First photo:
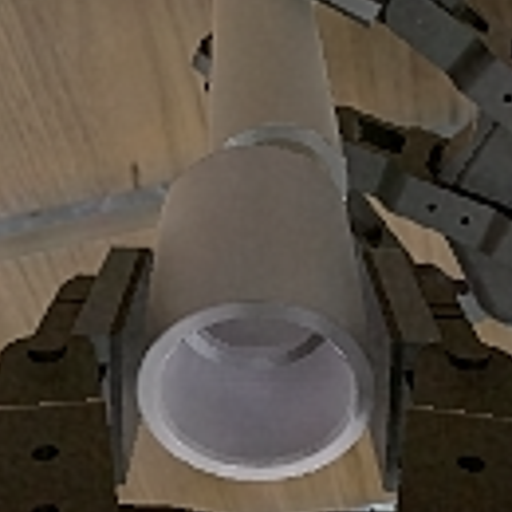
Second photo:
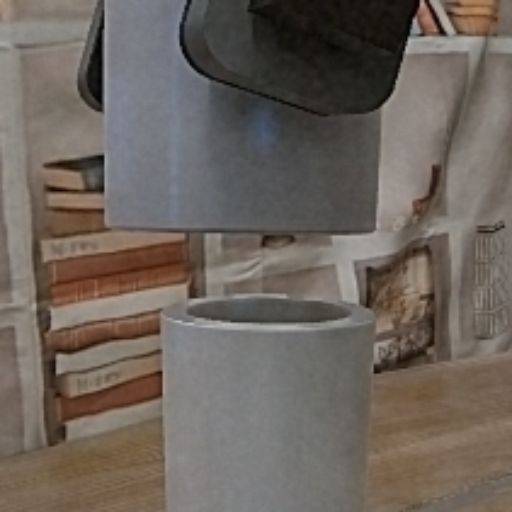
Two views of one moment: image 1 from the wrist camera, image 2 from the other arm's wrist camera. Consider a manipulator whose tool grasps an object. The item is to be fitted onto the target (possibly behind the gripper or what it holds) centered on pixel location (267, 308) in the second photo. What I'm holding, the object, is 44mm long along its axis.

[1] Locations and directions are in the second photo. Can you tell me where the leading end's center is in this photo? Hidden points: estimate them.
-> (240, 226)
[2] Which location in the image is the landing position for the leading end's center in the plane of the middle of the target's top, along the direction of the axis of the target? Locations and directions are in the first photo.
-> (252, 194)
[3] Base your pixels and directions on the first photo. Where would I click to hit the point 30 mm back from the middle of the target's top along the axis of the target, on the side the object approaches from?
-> (283, 287)
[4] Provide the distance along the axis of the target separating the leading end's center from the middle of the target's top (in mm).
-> 10
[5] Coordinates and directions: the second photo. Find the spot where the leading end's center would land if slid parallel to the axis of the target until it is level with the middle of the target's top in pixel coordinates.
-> (241, 304)
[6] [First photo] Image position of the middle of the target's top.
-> (276, 187)
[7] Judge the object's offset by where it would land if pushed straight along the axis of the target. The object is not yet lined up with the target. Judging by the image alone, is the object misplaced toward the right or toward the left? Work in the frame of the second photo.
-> Toward the left
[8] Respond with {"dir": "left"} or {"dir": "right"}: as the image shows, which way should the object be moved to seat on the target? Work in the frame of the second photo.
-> {"dir": "right"}
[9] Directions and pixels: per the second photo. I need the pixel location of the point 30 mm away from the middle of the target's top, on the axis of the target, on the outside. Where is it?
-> (268, 71)
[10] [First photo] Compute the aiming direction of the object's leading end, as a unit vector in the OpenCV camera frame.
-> [0.05, -0.49, 0.87]
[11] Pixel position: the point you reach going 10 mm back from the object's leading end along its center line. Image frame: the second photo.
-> (242, 149)
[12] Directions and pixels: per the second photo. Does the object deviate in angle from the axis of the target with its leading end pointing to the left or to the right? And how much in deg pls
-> 1 degree left
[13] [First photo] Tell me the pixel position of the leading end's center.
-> (253, 225)
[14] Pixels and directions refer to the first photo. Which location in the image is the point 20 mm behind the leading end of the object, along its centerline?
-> (254, 293)
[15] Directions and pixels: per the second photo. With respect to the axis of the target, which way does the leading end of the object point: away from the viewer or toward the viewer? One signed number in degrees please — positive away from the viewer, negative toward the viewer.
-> -1
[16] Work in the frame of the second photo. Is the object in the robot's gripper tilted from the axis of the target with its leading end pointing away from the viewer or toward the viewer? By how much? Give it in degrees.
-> 1 degree toward
